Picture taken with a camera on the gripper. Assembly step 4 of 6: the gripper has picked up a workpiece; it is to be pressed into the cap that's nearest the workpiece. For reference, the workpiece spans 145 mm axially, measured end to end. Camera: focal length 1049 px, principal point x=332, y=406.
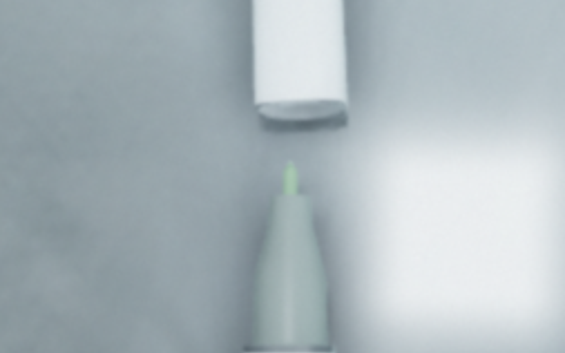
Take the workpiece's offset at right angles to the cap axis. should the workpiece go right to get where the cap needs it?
yes
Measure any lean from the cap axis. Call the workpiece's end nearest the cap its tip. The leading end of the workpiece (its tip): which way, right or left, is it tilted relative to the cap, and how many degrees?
Right, 2°
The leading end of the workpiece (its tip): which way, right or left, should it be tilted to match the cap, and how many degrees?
Left, 2°
